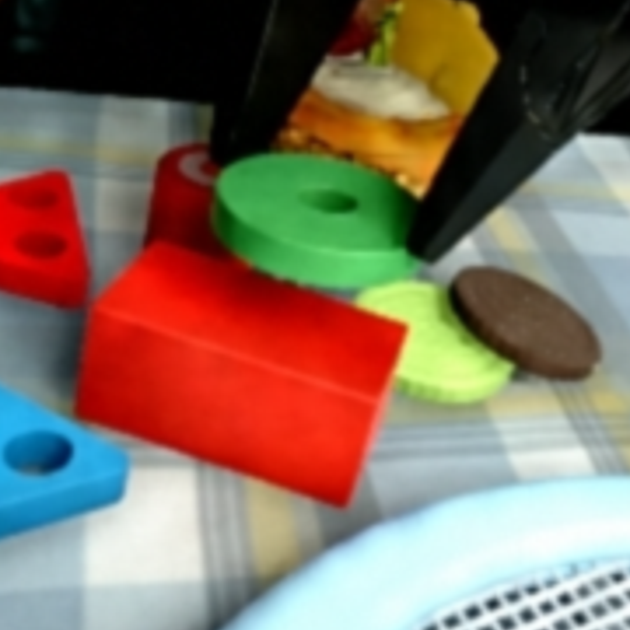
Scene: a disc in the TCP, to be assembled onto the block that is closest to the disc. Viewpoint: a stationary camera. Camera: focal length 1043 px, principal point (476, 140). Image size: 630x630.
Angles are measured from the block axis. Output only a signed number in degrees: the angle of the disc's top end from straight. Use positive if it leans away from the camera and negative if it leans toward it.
4
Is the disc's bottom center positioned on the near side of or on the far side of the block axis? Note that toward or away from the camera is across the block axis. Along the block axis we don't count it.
Far side
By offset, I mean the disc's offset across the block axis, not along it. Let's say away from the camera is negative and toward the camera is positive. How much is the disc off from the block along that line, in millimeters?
-5.1 mm
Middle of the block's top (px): (259, 313)
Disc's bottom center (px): (319, 233)
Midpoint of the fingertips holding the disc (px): (326, 217)
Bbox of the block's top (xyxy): [86, 235, 413, 402]
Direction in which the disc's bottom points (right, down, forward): [-0.25, 0.91, 0.33]
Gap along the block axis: 18.3 mm
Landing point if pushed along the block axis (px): (301, 307)
